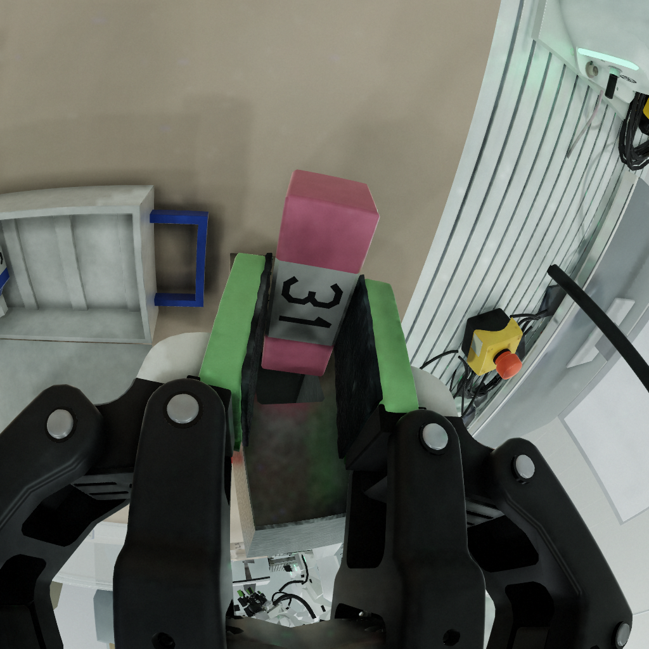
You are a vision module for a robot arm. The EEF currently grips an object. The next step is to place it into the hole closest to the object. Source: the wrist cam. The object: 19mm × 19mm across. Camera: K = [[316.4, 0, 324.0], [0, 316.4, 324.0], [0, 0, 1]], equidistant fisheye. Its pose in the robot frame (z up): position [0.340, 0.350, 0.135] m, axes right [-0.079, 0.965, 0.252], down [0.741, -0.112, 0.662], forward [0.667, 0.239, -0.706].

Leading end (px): [293, 350]
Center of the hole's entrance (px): [286, 376]
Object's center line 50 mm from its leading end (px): [329, 203]
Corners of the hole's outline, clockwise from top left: [251, 352], [310, 352], [325, 401], [257, 404]
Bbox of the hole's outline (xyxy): [251, 352, 325, 404]
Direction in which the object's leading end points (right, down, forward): [-0.22, 0.70, 0.68]
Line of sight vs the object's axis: 41.1°
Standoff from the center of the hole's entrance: 3 mm
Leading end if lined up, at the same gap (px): [288, 370]
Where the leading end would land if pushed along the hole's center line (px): [292, 357]
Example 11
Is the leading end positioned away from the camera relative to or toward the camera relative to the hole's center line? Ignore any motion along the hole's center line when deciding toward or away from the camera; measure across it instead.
Away
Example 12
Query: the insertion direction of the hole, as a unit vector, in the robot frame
[0.98, -0.18, 0.00]
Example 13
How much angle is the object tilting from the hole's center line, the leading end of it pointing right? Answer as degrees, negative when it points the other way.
1.3
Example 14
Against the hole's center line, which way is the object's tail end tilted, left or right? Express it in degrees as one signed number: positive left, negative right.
1.3
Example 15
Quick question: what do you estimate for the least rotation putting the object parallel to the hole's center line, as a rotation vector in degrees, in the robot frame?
[-1, -4, -3]
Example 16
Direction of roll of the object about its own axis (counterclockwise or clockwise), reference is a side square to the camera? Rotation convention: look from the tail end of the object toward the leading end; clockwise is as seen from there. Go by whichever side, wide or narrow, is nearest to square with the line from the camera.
Counterclockwise
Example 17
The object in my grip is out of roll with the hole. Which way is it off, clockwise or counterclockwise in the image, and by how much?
Clockwise, by 13.1°.
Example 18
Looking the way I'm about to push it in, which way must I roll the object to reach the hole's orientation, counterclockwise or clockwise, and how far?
Counterclockwise, 13.1°.
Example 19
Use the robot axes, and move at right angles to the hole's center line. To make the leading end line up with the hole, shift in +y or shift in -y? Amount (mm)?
-y, 3 mm
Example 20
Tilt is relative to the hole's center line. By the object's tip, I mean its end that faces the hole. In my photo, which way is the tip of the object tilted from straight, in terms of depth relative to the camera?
Away from the camera
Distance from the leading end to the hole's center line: 9 mm
